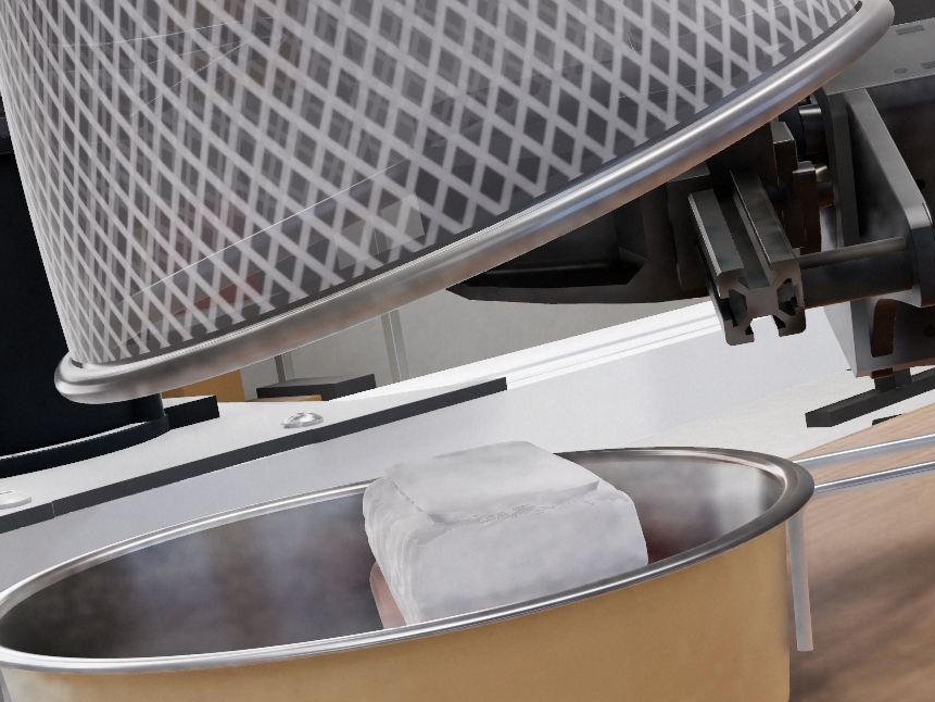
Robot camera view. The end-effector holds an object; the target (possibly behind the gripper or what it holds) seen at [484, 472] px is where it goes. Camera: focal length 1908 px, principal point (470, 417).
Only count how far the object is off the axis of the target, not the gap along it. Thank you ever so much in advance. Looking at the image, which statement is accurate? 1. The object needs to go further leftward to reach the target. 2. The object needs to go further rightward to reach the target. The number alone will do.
1
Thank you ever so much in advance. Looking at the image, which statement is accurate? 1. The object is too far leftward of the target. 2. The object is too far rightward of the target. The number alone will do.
2
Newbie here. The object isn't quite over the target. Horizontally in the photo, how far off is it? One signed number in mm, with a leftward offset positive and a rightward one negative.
-4 mm
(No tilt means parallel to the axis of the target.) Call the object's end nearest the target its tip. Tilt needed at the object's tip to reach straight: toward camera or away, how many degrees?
Toward, 6°
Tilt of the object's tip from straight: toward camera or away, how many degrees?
Away, 6°
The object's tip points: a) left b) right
b
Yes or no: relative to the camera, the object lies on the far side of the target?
Yes
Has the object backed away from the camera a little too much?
Yes
